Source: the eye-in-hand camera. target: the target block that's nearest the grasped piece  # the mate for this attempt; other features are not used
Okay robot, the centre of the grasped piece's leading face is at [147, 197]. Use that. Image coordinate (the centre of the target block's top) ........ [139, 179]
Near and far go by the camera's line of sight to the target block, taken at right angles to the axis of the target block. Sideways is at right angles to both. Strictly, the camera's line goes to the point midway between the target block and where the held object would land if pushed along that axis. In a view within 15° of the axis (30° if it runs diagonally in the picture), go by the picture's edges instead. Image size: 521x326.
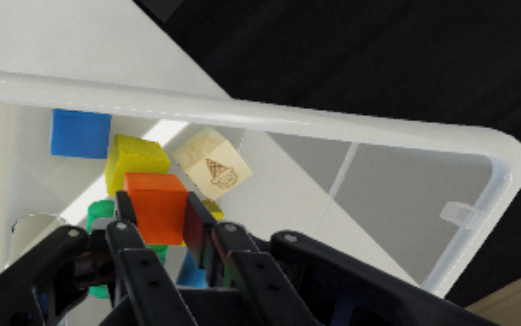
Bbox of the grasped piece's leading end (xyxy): [121, 171, 175, 221]
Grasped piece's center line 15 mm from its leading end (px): [152, 207]
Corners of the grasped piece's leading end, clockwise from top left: [124, 171], [175, 172], [170, 221], [121, 219]
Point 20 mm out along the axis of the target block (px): [146, 195]
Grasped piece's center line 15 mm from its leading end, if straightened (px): [153, 210]
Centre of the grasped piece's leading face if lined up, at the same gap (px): [141, 185]
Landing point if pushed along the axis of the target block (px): [145, 190]
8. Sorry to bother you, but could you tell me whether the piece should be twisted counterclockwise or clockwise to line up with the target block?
Clockwise
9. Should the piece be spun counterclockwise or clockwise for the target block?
Clockwise
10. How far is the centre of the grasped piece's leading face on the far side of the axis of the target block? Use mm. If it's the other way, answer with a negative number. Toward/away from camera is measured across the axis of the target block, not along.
8.7
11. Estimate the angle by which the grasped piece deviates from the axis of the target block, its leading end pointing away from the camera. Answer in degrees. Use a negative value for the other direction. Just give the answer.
7
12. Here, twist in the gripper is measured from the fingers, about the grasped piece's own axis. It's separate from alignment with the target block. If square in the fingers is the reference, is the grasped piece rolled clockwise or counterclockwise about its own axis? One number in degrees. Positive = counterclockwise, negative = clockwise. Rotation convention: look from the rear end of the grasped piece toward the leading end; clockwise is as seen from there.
-1
